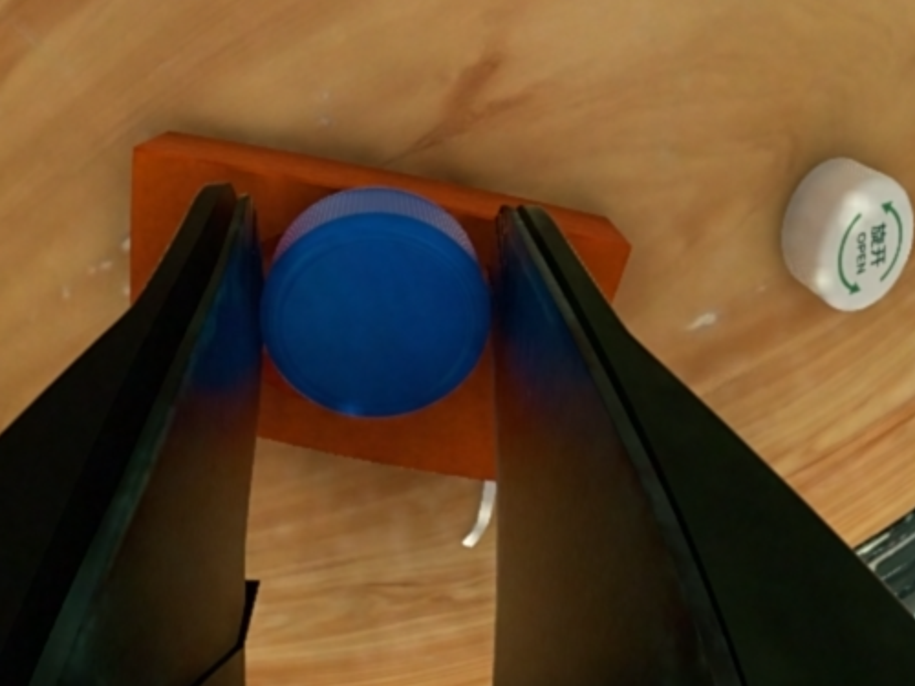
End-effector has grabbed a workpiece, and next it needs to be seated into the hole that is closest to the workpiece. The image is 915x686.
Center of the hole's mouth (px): (320, 323)
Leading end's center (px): (375, 288)
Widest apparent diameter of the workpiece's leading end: 209 px
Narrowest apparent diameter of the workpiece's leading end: 189 px
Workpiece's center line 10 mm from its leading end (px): (375, 322)
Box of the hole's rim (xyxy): [224, 228, 422, 404]
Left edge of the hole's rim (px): (225, 294)
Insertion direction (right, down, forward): [0.11, -0.36, 0.93]
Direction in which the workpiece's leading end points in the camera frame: [0.03, -0.35, 0.93]
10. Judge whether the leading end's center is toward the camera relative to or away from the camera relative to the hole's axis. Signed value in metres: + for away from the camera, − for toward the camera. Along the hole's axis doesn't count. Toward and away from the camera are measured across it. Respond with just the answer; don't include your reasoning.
-0.017
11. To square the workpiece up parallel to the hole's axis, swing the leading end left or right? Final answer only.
Right
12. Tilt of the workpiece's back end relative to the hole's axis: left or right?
Right
